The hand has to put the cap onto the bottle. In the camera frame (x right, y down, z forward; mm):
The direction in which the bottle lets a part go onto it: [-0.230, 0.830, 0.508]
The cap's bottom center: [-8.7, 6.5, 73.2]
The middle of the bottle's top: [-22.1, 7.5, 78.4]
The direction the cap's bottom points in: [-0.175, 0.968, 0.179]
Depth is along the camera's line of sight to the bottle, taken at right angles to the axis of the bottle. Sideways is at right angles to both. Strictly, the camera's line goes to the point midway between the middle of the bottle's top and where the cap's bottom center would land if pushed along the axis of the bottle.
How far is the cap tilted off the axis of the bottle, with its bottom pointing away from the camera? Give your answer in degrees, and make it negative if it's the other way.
-21
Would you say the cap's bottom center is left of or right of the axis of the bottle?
right
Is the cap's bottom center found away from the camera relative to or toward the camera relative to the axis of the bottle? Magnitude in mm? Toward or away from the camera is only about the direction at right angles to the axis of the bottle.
4.9 mm toward
